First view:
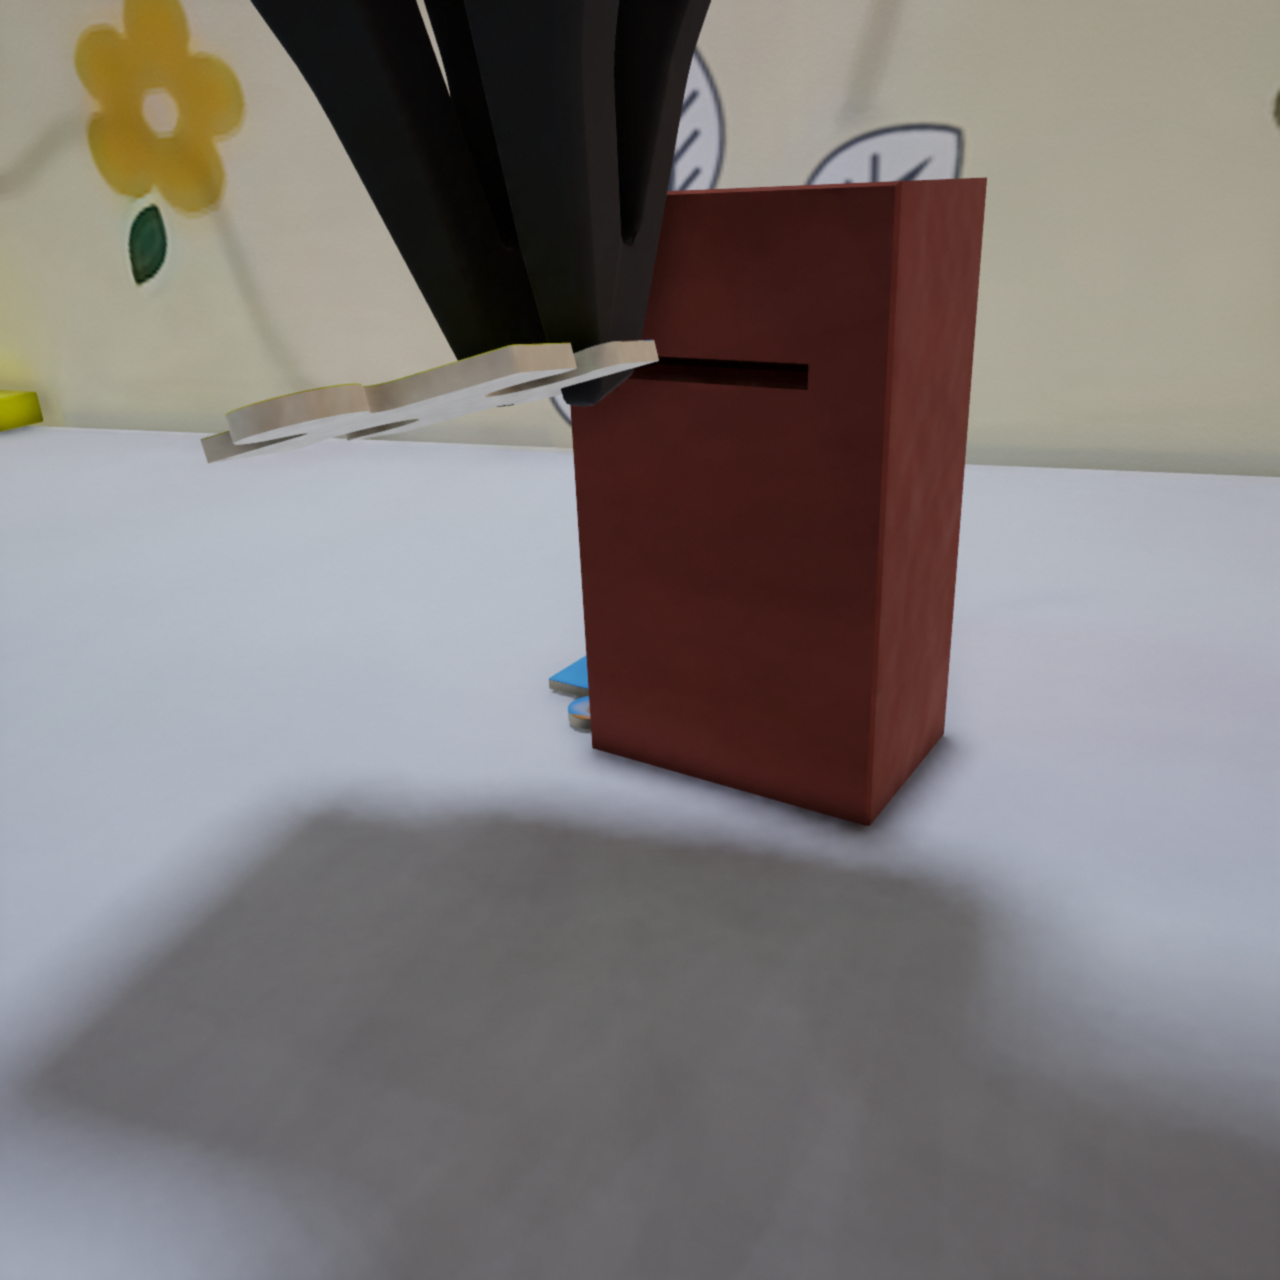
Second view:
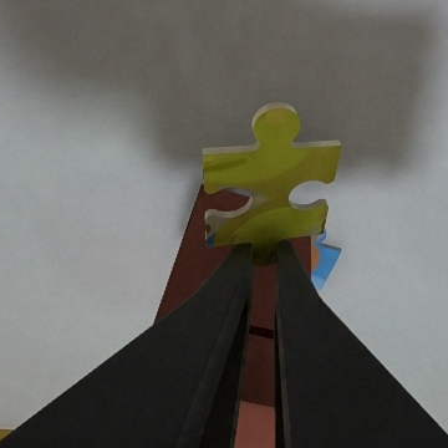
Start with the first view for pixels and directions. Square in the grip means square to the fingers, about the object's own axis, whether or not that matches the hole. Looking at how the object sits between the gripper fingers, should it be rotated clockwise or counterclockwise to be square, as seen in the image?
Clockwise
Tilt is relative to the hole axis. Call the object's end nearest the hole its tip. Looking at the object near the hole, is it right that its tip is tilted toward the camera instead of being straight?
No
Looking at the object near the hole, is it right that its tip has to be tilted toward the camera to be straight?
Yes
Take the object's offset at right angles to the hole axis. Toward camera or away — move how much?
3.3 mm away from the camera.
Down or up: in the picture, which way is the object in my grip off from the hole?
up
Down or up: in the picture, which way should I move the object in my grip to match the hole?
down
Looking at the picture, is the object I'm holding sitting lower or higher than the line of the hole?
higher
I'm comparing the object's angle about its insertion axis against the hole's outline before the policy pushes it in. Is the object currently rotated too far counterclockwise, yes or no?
Yes.
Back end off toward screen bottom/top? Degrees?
Toward screen top, 3°
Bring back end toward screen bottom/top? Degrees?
Toward screen bottom, 3°
